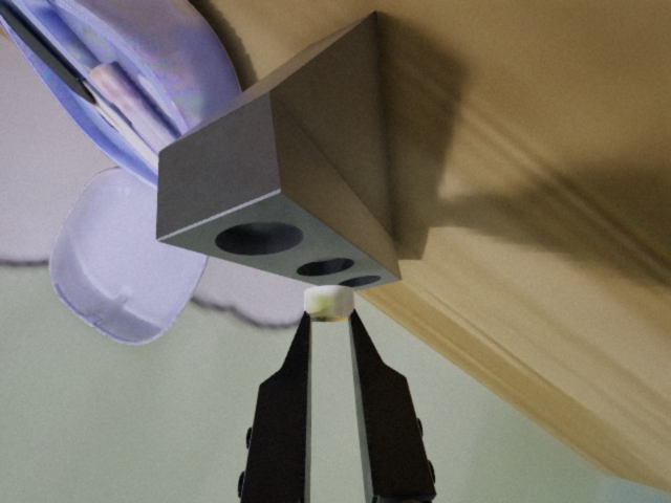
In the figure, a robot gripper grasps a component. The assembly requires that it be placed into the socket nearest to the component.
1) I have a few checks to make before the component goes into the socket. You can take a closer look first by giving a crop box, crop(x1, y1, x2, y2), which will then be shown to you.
crop(280, 220, 400, 340)
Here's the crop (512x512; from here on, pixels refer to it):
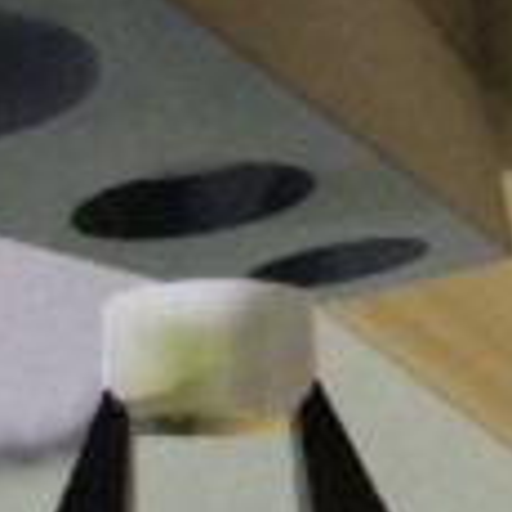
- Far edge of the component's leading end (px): x=212, y=326
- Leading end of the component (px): x=209, y=304
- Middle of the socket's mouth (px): x=194, y=204
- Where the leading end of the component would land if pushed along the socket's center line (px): x=193, y=205
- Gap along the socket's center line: 0.0096 m
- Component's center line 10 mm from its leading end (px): x=213, y=414
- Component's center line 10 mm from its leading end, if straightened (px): x=226, y=413
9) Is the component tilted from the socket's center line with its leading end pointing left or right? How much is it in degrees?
Right, 7°
